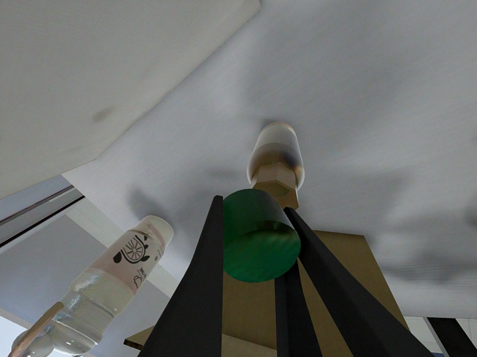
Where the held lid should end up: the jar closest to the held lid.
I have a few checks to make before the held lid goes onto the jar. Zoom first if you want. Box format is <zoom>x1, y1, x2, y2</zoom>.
<zoom>200, 160, 350, 310</zoom>
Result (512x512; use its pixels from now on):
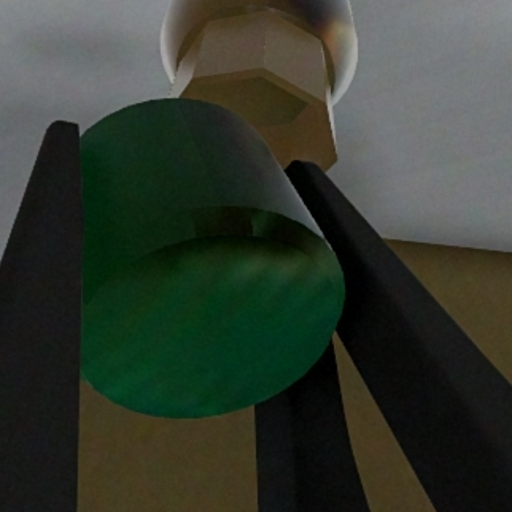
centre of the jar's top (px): [246, 142]
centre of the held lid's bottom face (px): [167, 194]
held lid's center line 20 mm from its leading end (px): [200, 311]
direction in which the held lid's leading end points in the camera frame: [-0.12, -0.44, 0.89]
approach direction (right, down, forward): [0.24, -0.51, 0.82]
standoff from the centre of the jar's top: 0.0110 m
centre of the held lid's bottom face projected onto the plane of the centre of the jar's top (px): [180, 144]
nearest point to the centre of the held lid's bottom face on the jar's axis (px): [240, 194]
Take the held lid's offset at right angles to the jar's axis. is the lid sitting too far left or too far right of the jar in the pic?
too far left
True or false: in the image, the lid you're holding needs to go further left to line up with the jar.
False
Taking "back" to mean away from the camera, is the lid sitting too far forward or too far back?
too far back
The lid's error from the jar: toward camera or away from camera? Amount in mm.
Away from camera, 3.1 mm.
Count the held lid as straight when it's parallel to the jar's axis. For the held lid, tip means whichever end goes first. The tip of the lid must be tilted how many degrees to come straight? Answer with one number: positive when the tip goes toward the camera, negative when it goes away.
+8°
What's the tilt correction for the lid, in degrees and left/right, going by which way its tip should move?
21° right
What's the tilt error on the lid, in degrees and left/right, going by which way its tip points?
21° left
